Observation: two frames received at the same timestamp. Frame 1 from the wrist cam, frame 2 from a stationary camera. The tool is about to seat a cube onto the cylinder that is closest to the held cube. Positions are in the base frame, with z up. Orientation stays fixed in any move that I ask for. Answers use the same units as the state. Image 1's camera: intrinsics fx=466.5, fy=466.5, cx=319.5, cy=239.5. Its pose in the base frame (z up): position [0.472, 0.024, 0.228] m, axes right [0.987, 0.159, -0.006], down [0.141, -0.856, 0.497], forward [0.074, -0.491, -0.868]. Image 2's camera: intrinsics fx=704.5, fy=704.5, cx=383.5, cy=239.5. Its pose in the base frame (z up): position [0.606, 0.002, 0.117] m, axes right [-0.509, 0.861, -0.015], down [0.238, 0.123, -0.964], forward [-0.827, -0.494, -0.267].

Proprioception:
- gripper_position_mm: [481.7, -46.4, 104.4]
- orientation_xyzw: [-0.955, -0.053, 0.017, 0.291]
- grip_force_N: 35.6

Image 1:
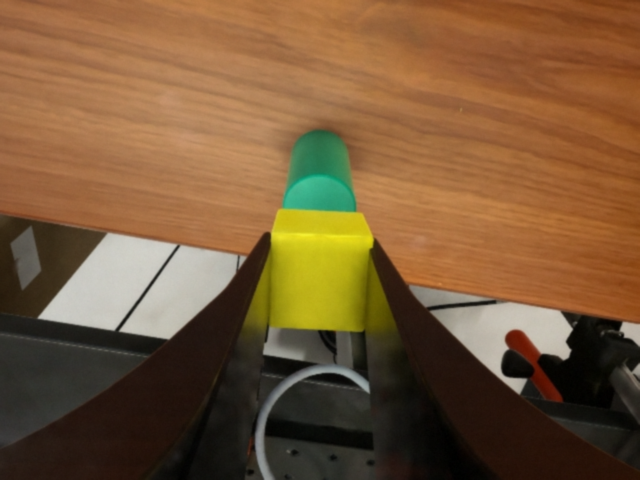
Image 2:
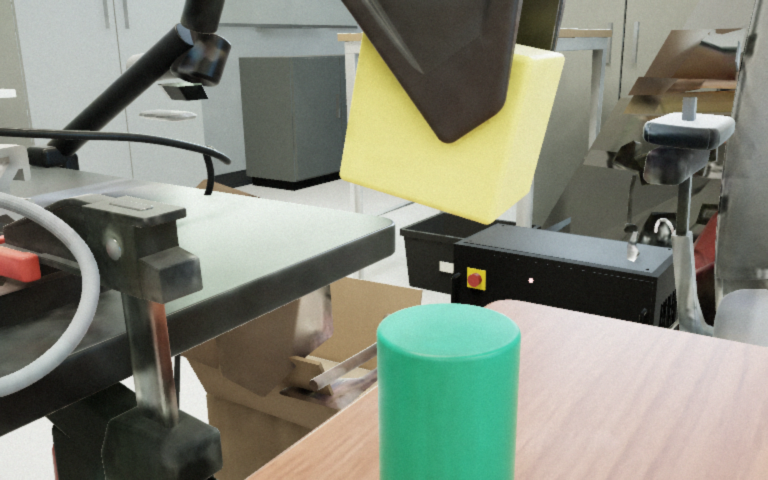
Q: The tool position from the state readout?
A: [481.7, -46.4, 104.4]
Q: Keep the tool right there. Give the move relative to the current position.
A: [0.0, 0.0, 0.0]
